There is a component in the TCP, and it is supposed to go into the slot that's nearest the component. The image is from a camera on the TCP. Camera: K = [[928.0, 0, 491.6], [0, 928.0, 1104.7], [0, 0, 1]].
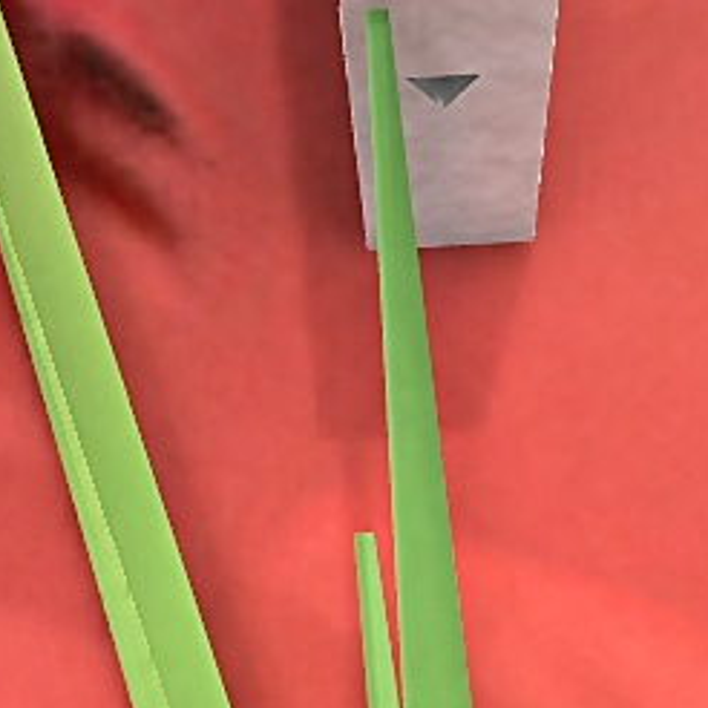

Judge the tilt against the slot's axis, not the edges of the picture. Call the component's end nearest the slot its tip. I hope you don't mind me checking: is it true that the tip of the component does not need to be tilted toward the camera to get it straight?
No
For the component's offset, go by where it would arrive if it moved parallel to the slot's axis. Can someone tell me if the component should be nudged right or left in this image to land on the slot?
It should be nudged right.
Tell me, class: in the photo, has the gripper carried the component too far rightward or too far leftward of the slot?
It has carried it too far leftward.
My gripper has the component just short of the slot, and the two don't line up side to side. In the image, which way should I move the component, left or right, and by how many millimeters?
Right, 5.1 mm
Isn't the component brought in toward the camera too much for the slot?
Yes
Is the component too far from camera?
No
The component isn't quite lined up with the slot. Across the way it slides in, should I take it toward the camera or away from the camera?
away
